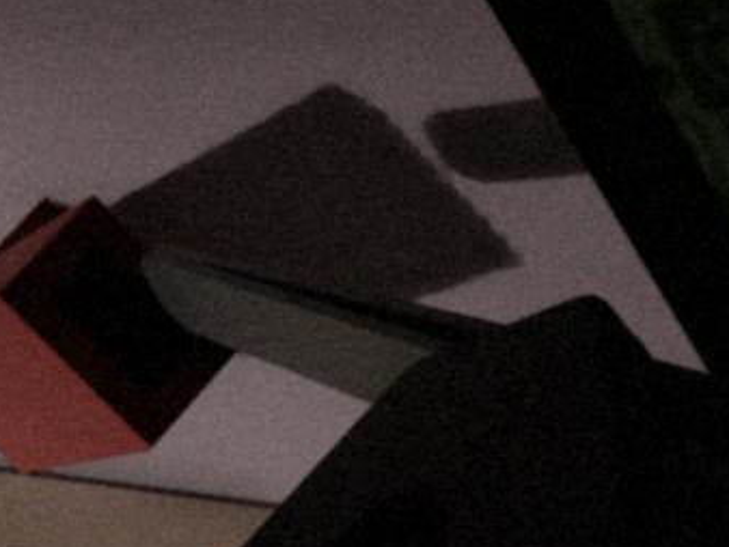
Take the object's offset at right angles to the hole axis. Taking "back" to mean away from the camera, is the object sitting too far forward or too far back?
too far back

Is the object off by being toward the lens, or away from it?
Away from the lens, 3.7 mm.

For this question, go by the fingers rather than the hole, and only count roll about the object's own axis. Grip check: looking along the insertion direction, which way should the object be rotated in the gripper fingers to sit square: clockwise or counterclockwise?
Counterclockwise

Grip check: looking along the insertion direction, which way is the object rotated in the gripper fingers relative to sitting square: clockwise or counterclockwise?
Clockwise

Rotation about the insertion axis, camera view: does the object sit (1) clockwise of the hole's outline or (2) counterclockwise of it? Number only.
1

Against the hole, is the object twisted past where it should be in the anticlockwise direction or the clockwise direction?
clockwise

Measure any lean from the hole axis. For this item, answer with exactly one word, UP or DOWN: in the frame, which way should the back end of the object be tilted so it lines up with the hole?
UP

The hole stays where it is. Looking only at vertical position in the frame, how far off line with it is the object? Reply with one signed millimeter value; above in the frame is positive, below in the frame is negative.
+1.8 mm

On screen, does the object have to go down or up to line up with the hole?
Down

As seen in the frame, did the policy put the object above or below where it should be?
Above
